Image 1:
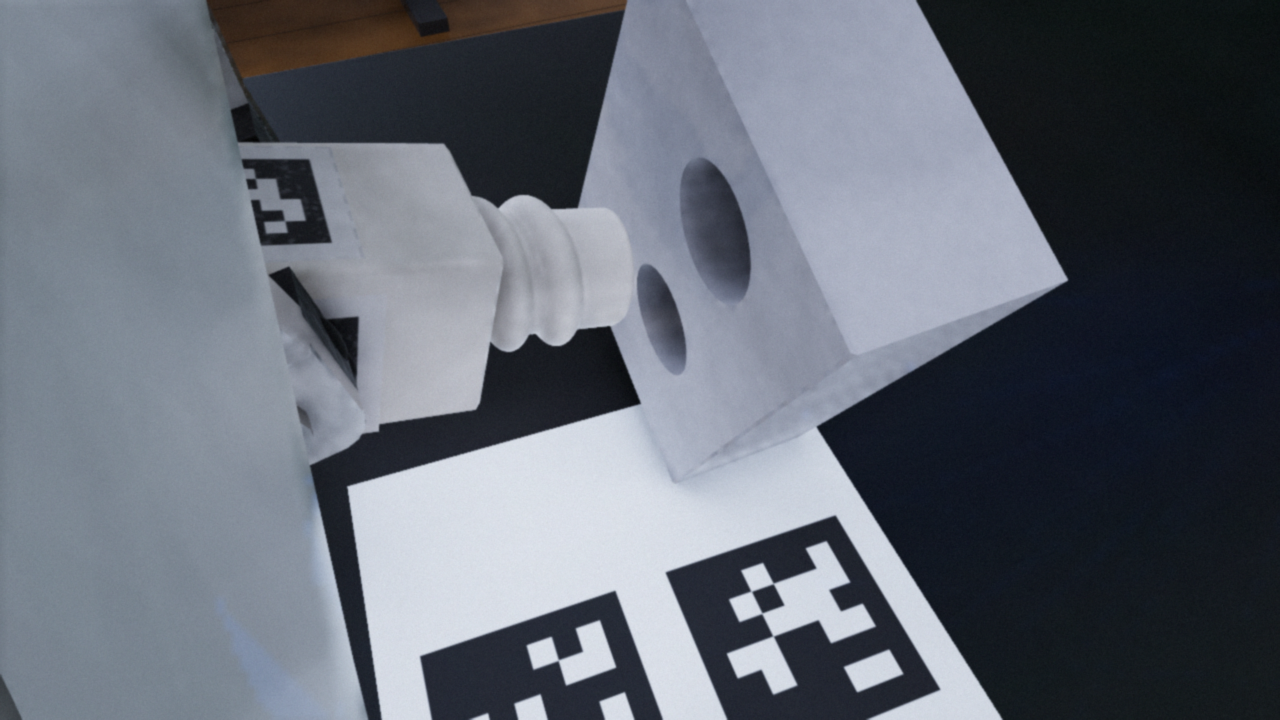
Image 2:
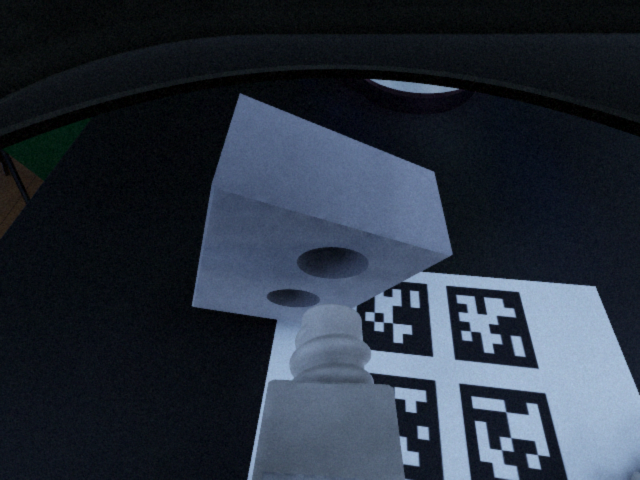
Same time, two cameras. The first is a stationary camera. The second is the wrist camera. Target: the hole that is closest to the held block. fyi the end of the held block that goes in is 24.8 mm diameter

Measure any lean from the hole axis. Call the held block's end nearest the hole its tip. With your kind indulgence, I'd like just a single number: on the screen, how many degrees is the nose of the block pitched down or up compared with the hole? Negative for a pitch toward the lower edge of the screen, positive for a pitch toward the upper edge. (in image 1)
-11°
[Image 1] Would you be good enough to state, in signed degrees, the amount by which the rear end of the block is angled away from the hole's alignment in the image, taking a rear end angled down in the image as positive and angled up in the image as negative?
-11°
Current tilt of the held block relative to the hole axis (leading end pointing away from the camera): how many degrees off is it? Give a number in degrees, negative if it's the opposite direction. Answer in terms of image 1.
10
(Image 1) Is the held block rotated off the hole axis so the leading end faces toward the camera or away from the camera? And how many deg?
Away, 10°
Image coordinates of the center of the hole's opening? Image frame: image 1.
(712, 232)
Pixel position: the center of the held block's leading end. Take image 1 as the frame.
(608, 267)
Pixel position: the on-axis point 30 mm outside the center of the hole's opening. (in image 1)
(553, 278)
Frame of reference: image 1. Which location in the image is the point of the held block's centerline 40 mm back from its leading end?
(365, 284)
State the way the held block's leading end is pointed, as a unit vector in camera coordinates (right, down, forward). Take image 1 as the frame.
[0.88, -0.12, 0.46]
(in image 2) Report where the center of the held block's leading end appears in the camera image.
(331, 319)
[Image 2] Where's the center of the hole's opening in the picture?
(332, 264)
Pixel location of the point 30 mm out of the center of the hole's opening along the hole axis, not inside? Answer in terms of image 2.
(330, 349)
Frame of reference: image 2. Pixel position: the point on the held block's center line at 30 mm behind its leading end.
(329, 421)
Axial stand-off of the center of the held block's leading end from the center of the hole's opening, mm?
20 mm
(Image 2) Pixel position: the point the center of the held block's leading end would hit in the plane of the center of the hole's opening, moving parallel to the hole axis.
(332, 265)
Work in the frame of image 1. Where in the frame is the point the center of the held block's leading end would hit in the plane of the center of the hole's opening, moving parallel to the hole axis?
(712, 236)
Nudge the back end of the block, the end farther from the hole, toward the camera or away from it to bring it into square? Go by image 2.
Away from it
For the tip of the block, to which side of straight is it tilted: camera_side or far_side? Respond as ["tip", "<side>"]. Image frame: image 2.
["tip", "far_side"]
